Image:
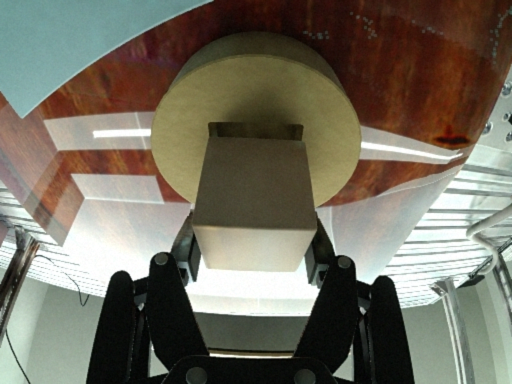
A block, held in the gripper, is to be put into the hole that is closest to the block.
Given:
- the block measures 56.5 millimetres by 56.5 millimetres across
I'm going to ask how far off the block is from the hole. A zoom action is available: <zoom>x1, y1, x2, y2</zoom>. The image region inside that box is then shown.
<zoom>150, 60, 360, 270</zoom>
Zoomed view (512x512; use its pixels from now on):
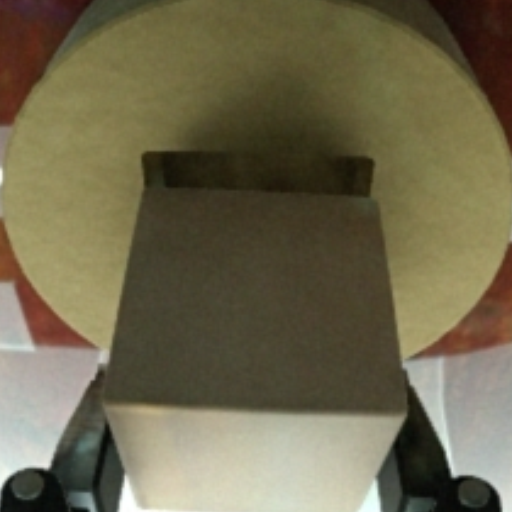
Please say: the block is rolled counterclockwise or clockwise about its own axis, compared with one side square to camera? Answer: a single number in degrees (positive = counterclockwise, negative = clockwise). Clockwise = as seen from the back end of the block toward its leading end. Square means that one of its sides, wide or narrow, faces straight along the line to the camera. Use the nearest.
-1
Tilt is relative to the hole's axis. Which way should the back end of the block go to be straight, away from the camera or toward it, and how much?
Toward the camera, 4 degrees.
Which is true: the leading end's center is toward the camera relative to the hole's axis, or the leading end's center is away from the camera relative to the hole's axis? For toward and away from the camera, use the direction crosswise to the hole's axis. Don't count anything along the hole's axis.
Away
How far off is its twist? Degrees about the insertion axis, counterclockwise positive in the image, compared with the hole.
-2
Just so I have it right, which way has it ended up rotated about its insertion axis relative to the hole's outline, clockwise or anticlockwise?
Clockwise
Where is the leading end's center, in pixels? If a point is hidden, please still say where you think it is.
(256, 267)
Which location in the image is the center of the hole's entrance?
(256, 241)
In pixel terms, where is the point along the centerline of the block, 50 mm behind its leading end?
(251, 436)
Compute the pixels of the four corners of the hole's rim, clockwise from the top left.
(140, 151), (375, 157), (349, 315), (160, 309)
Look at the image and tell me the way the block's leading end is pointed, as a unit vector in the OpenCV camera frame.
[0.02, -0.80, 0.60]
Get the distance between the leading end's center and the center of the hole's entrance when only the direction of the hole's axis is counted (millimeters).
7 mm
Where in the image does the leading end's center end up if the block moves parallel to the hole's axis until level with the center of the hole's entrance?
(256, 250)
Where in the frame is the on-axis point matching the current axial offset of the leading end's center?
(255, 258)
